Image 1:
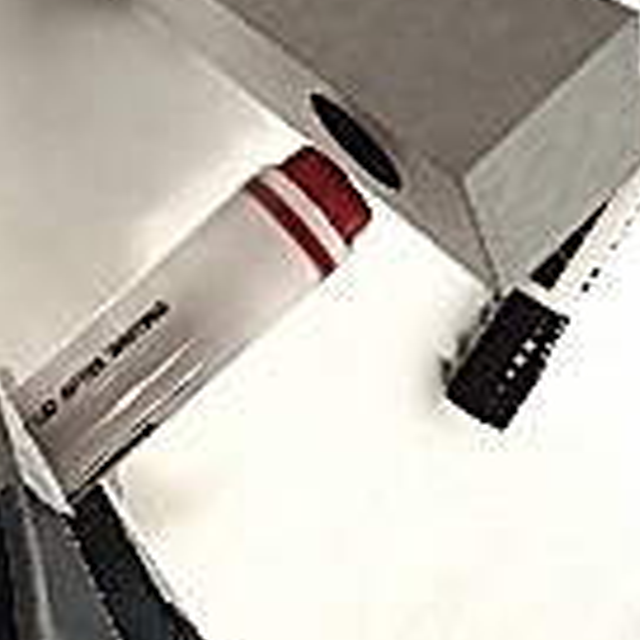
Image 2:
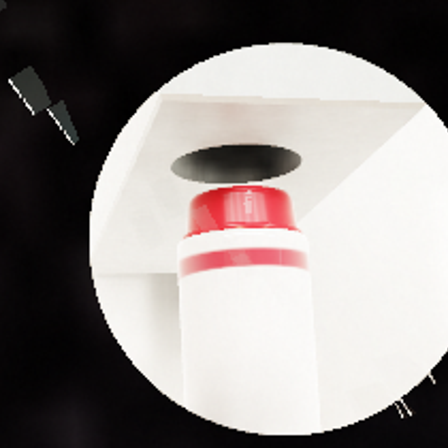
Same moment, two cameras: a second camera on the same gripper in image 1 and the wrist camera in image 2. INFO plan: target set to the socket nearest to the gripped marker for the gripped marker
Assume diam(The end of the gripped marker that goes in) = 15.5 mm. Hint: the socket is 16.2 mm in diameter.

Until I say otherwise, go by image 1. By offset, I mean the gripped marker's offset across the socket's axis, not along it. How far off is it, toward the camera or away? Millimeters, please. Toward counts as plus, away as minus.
+2.4 mm
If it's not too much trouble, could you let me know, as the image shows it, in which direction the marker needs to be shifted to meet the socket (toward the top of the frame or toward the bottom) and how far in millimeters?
Toward the top of the frame, 2.4 mm
